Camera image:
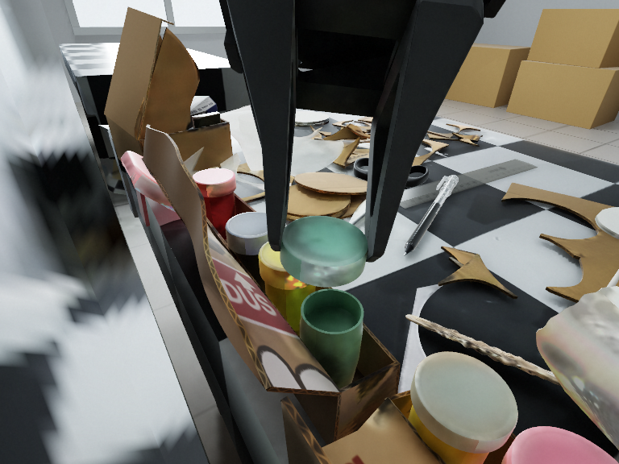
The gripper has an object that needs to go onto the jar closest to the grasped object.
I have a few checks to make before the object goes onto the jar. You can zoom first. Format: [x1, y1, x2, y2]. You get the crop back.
[250, 200, 430, 380]
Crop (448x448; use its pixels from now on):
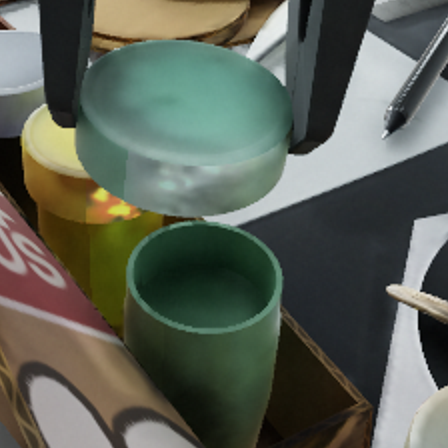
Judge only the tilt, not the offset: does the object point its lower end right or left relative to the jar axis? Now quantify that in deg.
4° left
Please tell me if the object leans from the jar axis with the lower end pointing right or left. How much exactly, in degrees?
4° left
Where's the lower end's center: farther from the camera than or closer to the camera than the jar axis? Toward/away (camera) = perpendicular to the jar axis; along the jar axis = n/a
closer
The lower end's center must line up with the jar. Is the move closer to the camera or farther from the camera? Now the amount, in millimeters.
1 mm farther
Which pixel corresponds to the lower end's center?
[179, 145]
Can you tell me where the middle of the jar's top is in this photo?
[204, 272]
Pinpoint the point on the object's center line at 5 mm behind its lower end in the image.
[183, 117]
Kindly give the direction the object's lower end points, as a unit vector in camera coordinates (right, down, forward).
[-0.09, 0.82, 0.56]
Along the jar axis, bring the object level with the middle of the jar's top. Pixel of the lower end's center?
[174, 274]
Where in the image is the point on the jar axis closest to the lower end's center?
[213, 143]
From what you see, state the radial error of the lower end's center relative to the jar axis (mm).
5
